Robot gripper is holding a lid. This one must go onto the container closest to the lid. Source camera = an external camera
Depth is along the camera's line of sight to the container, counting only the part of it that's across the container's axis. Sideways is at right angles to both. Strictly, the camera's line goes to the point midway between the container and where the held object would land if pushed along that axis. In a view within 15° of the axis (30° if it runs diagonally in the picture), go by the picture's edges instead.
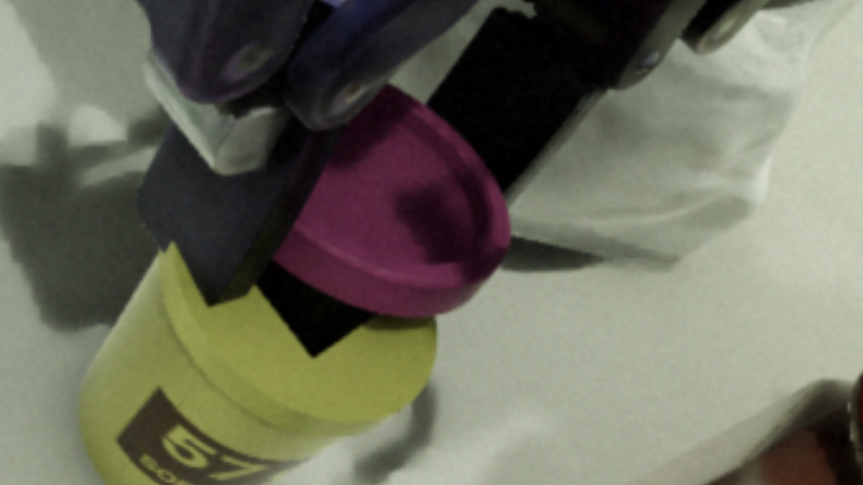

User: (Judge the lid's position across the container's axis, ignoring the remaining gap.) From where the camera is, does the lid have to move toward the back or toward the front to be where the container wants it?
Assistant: front
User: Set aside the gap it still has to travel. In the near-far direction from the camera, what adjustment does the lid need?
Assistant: Move it nearer the camera.
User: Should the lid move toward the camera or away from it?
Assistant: toward
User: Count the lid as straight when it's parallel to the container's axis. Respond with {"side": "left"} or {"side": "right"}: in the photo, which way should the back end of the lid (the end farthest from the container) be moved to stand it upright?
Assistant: {"side": "right"}
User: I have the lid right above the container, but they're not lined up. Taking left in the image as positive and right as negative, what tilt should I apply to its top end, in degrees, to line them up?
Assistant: -7°
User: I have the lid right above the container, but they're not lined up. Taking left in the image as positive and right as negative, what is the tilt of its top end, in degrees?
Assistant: 7°
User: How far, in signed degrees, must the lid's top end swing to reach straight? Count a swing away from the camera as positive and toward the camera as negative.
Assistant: -4°
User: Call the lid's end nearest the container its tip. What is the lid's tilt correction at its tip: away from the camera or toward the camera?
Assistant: The tip needs 4° away from the camera.
